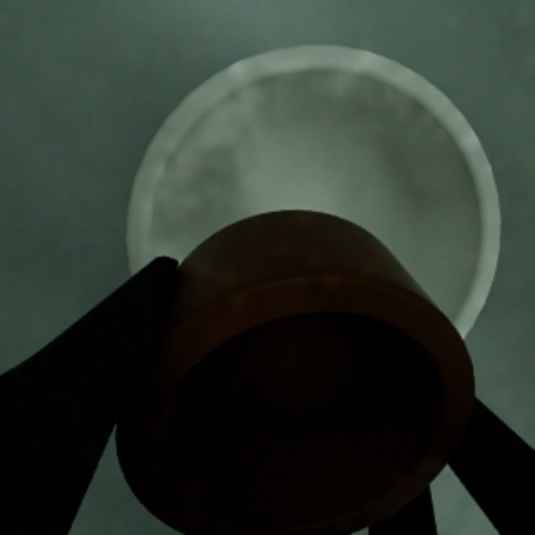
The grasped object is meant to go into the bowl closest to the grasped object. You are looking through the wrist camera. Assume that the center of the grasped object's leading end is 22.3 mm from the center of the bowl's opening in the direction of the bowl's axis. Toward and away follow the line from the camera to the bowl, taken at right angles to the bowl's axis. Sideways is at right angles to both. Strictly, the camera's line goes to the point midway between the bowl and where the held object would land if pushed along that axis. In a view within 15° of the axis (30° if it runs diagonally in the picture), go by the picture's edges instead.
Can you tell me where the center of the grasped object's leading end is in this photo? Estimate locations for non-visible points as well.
x=290, y=323
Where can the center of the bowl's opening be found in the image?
x=326, y=245
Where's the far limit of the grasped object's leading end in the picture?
x=328, y=405
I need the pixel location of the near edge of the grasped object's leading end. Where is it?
x=240, y=217
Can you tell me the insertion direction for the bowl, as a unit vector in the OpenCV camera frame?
[-0.13, -0.15, 0.98]
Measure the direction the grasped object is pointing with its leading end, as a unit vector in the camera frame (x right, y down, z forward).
[-0.18, -0.36, 0.91]
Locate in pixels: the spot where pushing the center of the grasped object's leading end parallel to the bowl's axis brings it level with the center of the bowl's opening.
x=285, y=289
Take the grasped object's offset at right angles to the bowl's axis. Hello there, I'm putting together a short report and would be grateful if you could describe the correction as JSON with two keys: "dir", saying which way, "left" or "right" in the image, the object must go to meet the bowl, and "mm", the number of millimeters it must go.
{"dir": "right", "mm": 14}
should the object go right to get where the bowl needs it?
yes
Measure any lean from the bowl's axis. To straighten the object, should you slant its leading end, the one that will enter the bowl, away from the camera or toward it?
away
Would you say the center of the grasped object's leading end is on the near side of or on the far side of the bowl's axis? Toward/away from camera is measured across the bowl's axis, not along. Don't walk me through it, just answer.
far side
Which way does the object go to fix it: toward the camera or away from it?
Toward the camera, 7 mm.
